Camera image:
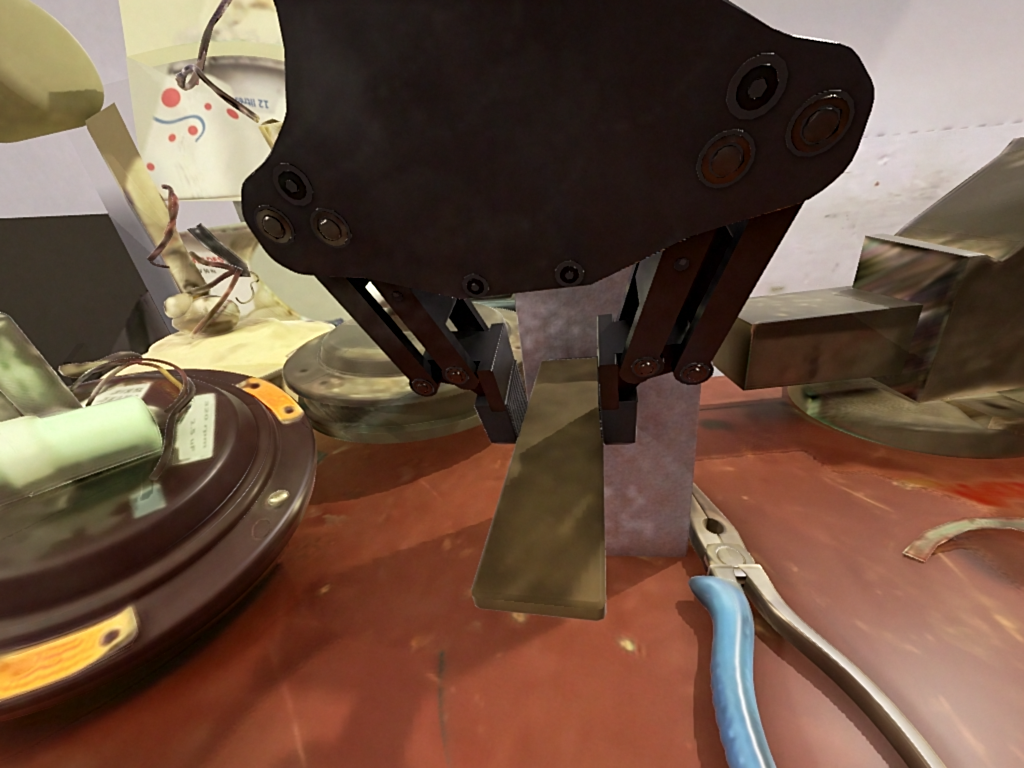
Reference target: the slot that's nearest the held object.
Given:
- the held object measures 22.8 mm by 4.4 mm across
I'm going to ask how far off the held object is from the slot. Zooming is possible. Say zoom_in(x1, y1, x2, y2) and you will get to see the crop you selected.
zoom_in(490, 340, 680, 530)
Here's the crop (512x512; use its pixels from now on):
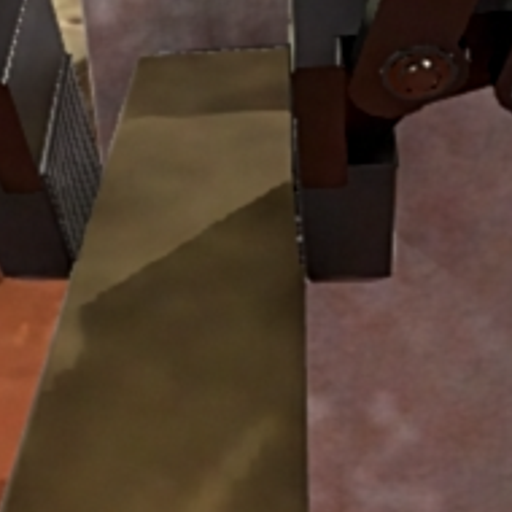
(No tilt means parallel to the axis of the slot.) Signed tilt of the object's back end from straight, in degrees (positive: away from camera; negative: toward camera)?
+2°
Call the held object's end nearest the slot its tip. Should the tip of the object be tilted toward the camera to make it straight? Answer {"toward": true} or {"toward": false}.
{"toward": false}
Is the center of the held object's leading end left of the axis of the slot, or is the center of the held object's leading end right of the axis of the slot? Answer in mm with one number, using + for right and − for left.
-3.1
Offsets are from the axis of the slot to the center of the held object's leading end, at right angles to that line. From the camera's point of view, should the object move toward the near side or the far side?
Toward the far side.
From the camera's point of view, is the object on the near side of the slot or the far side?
The near side.
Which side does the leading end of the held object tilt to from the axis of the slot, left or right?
right
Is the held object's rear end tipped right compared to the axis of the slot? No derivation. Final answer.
no
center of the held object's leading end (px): (218, 63)
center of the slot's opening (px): (241, 64)
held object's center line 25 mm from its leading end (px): (205, 151)
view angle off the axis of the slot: 23 degrees
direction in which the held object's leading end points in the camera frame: [0.19, -0.47, 0.86]
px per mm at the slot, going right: 7.1
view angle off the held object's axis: 25 degrees
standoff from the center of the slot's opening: 3.1 mm
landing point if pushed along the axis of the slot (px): (218, 54)
